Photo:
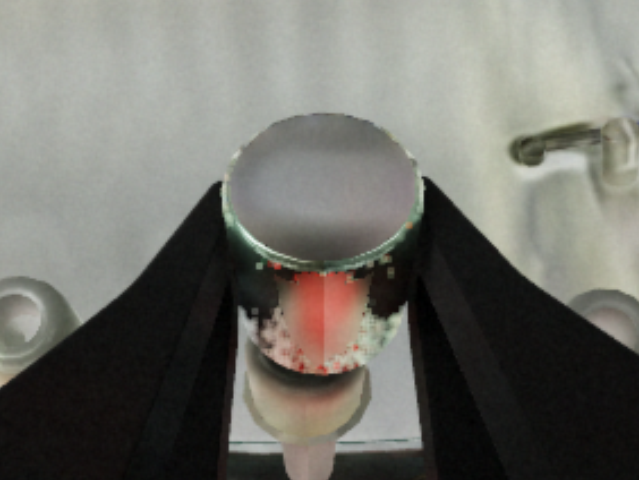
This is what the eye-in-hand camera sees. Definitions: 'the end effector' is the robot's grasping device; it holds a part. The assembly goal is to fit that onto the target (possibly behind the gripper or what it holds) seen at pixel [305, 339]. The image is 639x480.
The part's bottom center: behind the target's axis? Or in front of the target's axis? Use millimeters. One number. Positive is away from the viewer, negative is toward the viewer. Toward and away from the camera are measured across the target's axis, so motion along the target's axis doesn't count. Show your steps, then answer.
Bottom at [322, 301], target at [305, 339]
Gap along the axis ≈ 5.2 mm
Pushed straight on, it lands at [321, 313]
Its miss has a component of 25.8 px away from the viewer
Scale that way ≈ 5.53 px/mm
Offset = 25.8 / 5.53 = 4.7 mm
Answer: 4.7

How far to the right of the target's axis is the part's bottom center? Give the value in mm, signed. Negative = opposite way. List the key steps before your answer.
Bottom at [322, 301], target at [305, 339]
Gap along the axis ≈ 5.2 mm
Pushed straight on, it lands at [321, 313]
Its miss has a component of 15.7 px to the right
Scale that way ≈ 6.2 px/mm
Offset = 15.7 / 6.2 = 2.5 mm
Answer: 2.5

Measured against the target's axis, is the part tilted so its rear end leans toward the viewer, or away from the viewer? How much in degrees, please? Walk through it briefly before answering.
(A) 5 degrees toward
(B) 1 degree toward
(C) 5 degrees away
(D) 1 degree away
If it were straight, the part would be seen about 23° from end-on
It's seen about 28° from end-on
Its rear end leans 28 - 23 = 5° away from the viewer, so its bottom points toward the viewer
Answer: C

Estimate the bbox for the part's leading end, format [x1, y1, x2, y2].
[241, 235, 403, 374]

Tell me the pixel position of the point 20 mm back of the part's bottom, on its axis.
[322, 235]
